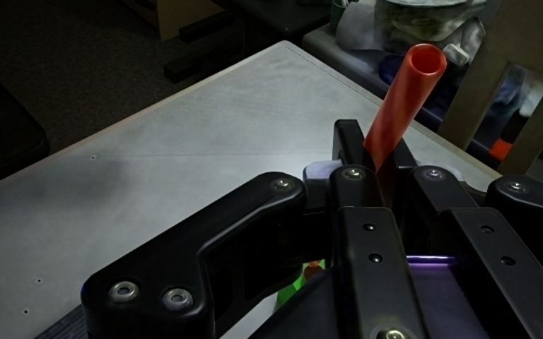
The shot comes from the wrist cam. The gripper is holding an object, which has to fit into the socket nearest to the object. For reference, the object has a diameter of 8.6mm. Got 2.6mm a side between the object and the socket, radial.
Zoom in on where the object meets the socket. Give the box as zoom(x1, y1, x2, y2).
zoom(260, 210, 360, 310)
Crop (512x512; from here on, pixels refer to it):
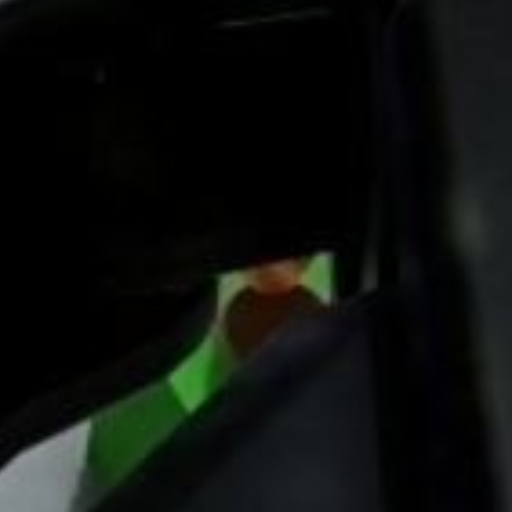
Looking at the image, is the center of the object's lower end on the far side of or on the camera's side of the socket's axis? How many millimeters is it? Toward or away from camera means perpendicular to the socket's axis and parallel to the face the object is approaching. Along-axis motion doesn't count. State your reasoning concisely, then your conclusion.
Lower end at (271, 259), socket at (279, 327)
Gap along the axis ≈ 6.2 mm
Pushed straight in, it lands at (264, 286)
Its miss has a component of 35.3 px away from the camera
Scale that way ≈ 6.88 px/mm
Offset = 35.3 / 6.88 = 5.1 mm
=> Far side, 5.1 mm
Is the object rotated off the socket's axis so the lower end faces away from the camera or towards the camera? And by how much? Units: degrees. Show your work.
Lower end at (271, 259)
10 mm back along its center line: (280, 243)
If it were straight, that would be at (282, 214)
The difference has a component of 25.8 px towards the camera
At about 6.96 px/mm, that's 25.8 / 6.96 = 3.7 mm
Its upper end leans asin(3.7 / 10) = 22° that way, so its lower end points away from the camera
=> Away, 22 degrees
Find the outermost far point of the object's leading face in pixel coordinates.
(280, 226)
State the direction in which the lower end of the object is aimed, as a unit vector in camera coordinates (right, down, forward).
[-0.03, 0.35, 0.94]
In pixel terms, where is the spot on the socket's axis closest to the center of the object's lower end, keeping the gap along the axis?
(286, 300)
